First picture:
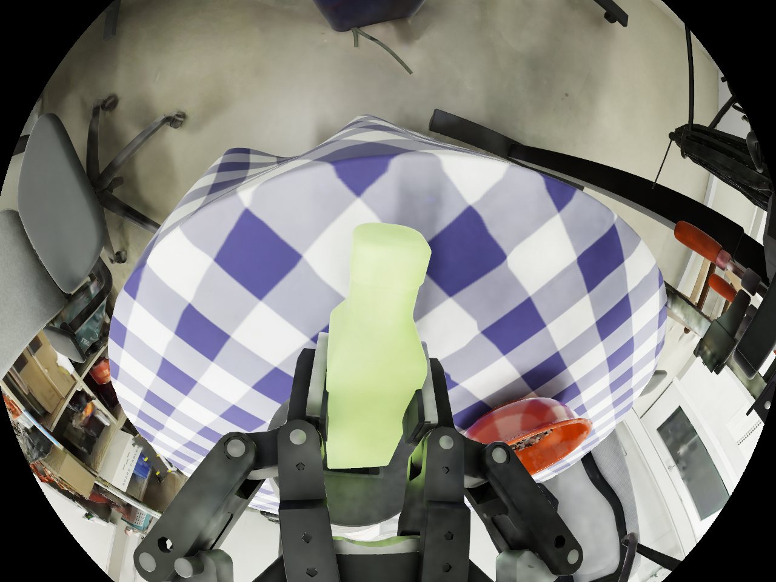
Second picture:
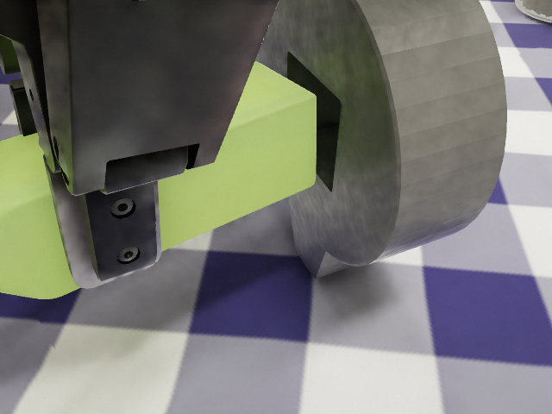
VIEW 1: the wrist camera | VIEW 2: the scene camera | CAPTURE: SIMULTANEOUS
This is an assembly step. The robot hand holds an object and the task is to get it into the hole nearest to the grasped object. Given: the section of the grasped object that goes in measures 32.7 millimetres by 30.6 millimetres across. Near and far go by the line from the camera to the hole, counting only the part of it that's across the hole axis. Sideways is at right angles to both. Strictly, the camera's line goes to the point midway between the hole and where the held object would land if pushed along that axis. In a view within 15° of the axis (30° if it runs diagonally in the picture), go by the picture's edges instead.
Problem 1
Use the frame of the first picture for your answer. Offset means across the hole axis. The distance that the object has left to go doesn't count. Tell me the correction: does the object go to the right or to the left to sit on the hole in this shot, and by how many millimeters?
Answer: To the left, 2 millimeters

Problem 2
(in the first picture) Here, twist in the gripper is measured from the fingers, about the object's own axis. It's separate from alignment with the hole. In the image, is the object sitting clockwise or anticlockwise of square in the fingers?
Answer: anticlockwise

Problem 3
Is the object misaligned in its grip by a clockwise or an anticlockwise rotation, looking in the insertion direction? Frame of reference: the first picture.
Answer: Anticlockwise

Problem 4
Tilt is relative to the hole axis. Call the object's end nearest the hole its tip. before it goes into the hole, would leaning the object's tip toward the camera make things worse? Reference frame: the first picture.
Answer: no

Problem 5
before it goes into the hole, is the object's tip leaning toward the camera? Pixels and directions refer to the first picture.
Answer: no

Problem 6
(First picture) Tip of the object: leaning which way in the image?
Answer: Right

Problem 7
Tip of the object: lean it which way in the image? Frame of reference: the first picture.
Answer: Left

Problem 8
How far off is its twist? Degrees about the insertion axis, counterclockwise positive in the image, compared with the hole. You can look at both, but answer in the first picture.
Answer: +5

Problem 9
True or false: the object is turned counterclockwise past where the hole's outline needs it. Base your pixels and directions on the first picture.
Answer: True
